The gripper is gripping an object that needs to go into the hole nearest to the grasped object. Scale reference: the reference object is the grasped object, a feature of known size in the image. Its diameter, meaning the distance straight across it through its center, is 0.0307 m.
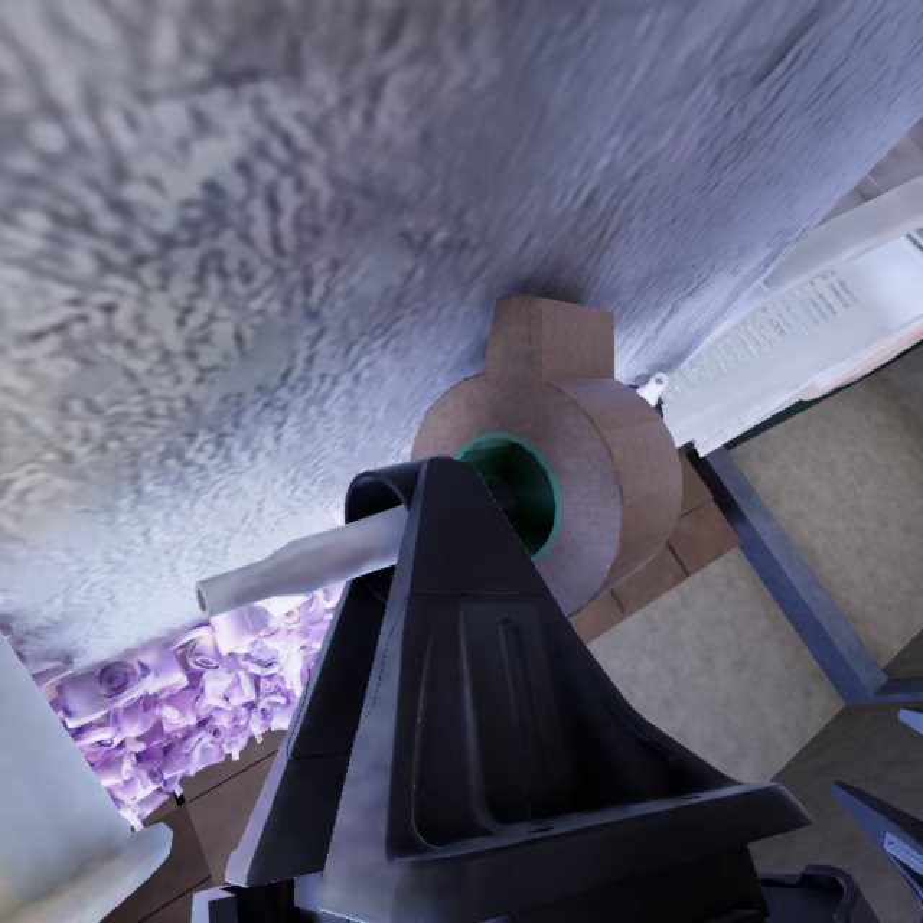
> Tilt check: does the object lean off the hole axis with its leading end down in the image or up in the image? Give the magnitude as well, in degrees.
Up, 1 degree
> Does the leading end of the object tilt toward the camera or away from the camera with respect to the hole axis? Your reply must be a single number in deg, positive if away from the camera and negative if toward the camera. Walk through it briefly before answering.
If it were straight, the object would be seen about 37° from end-on
It's seen about 48° from end-on
Its back end leans 48 - 37 = 11° away from the camera, so its leading end points toward the camera
Answer: -11
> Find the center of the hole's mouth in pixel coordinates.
(499, 501)
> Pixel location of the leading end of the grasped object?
(496, 502)
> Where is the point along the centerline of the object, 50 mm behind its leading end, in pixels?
(318, 561)
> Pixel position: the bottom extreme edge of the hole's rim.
(518, 562)
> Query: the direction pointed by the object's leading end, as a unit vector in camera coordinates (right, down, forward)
[0.74, -0.19, 0.64]
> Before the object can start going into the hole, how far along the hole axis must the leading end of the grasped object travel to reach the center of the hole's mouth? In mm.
1.6 mm
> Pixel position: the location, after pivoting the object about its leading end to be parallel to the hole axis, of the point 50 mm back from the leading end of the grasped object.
(341, 549)
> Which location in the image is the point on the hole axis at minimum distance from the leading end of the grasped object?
(496, 502)
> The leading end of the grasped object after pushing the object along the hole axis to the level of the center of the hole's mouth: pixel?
(499, 500)
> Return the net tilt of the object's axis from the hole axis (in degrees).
11 degrees
